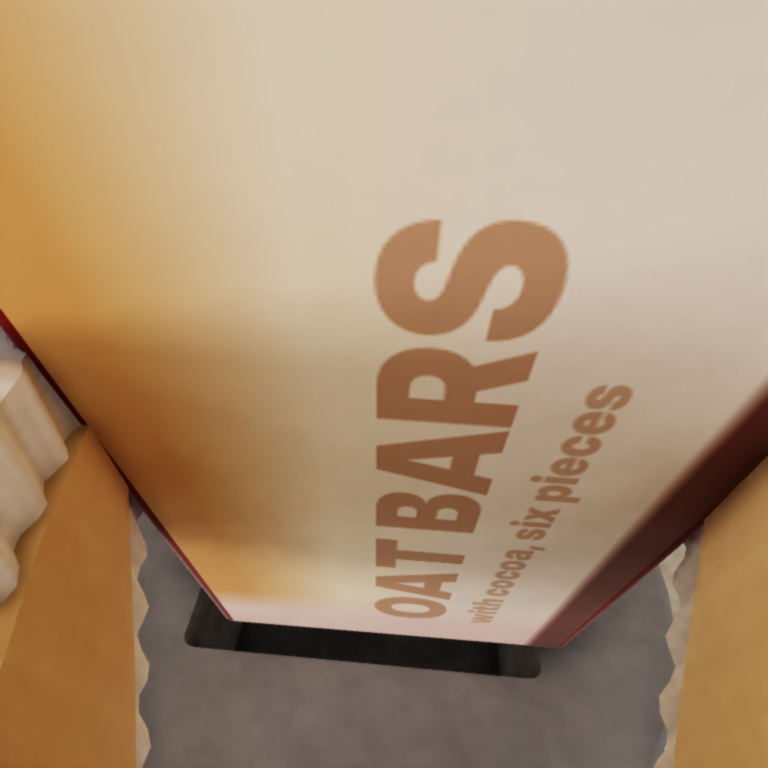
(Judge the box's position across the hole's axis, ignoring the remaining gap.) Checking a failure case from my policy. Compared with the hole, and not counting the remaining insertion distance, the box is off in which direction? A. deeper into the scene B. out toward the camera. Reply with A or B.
A

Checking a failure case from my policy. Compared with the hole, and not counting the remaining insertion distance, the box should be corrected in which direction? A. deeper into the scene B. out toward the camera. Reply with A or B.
B

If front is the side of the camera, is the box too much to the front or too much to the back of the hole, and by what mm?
Too much to the back, 2.1 mm.

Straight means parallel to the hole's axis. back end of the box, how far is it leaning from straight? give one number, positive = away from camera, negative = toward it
-11°

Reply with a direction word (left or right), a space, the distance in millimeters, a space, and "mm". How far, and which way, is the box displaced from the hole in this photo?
right 5.3 mm
